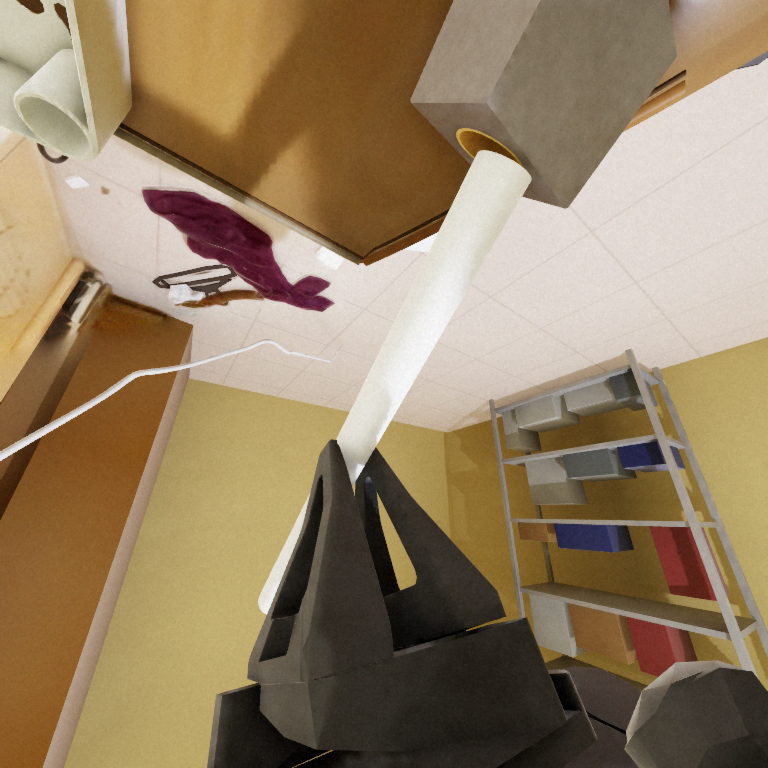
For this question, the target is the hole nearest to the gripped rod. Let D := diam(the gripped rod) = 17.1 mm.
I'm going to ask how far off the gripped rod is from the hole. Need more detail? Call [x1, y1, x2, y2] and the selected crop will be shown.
[350, 130, 590, 370]
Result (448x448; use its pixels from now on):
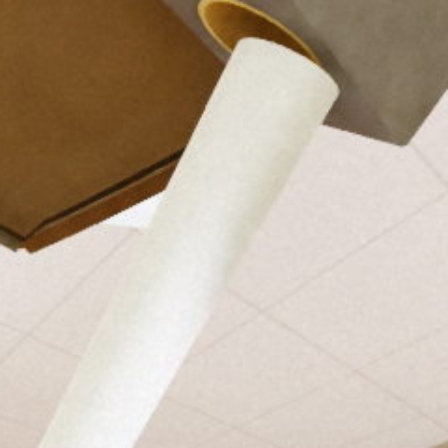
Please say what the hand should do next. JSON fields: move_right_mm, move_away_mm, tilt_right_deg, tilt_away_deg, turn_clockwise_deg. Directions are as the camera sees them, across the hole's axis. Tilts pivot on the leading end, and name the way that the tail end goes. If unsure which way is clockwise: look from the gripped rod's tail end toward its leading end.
{"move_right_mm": -5.4, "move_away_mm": 7.2, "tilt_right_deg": -3, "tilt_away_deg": -1, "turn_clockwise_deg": 0}
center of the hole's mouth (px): (261, 46)
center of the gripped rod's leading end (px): (287, 69)
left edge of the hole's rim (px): (204, 10)
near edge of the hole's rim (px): (272, 22)
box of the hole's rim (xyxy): [204, 1, 319, 86]
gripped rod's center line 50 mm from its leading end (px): (131, 359)
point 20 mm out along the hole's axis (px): (190, 170)
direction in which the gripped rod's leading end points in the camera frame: [0.42, -0.79, -0.44]
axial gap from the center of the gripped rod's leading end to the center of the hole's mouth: 0.0027 m
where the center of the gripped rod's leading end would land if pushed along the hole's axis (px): (298, 50)
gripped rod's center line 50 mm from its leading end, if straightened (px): (118, 353)
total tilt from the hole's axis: 4°
